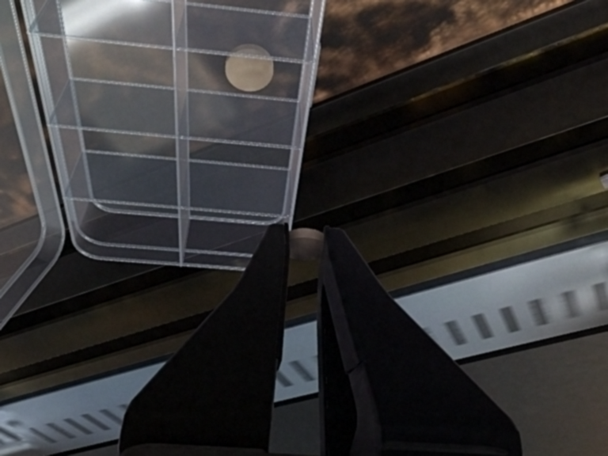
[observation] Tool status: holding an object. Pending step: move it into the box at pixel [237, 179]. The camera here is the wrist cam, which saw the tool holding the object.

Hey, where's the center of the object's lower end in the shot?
(304,235)
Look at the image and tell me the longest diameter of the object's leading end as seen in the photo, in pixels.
48 px
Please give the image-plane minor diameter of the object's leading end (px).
23 px
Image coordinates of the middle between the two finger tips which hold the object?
(304,242)
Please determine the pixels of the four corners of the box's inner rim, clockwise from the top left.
(178,138), (299,149), (290,215), (180,206)
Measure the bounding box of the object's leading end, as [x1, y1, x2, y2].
[280, 224, 328, 247]
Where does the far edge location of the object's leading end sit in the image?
(302,246)
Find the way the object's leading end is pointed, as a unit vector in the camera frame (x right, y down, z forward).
[0.02, -0.87, 0.49]
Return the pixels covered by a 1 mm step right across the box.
3.8
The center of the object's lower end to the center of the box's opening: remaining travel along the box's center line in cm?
1.57 cm
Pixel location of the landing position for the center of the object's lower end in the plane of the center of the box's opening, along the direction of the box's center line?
(304,192)
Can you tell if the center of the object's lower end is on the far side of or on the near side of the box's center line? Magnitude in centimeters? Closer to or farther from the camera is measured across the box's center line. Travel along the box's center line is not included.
Far side, 0.33 cm
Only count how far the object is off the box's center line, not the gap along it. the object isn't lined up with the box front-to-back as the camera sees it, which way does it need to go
forward, toward the camera
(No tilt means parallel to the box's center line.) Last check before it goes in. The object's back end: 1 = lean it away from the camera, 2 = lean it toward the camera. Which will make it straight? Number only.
2
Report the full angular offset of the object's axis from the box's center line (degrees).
13.5°
